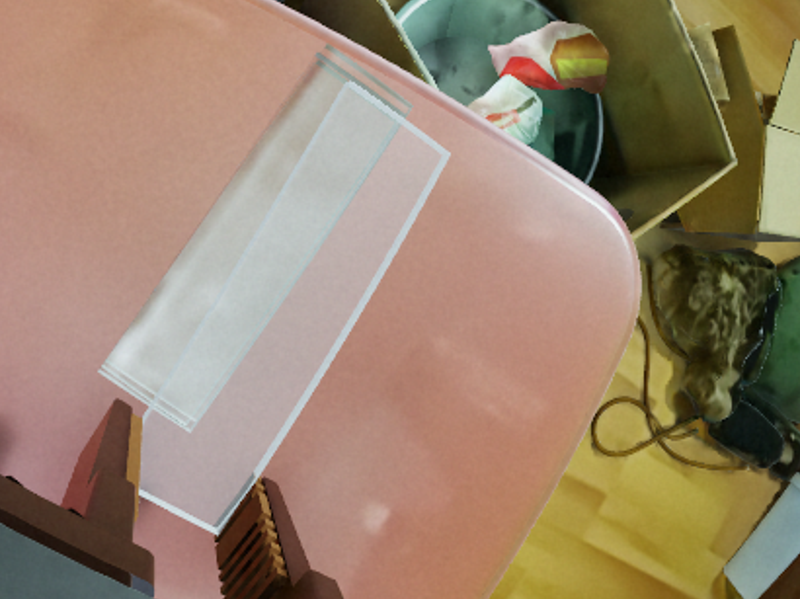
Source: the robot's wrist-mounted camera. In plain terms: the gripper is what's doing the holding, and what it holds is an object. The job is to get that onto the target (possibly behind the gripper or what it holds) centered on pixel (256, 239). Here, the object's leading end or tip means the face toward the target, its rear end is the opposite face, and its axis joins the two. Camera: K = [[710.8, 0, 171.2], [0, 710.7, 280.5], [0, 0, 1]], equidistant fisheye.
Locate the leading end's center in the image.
(283, 310)
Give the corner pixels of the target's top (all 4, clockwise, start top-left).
(317, 49), (408, 114), (190, 435), (95, 371)
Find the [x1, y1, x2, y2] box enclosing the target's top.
[95, 49, 408, 435]
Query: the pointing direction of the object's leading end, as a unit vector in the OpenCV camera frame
[-0.11, -0.09, 0.99]
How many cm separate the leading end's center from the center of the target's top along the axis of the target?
Can't tell exactly from nearly end-on: roughly 0.50 to 2.20 cm. A look from the side would help.
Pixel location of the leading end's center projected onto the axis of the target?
(265, 238)
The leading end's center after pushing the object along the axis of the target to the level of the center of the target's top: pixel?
(272, 305)
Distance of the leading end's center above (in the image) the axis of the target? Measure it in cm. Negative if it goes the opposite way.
-1.48
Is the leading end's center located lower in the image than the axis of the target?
Yes
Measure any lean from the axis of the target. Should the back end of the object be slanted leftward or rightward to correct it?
It should be slanted leftward.
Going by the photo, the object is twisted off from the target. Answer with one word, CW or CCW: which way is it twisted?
CCW
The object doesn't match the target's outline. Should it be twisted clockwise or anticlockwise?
clockwise
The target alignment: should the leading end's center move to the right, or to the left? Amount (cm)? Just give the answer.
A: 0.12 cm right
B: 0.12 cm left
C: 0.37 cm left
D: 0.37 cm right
C
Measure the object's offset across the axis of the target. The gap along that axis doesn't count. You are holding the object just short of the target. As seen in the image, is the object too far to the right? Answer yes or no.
Yes
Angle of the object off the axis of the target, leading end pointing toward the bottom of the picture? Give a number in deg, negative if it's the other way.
-2.8
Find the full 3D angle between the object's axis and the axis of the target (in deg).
6.8°
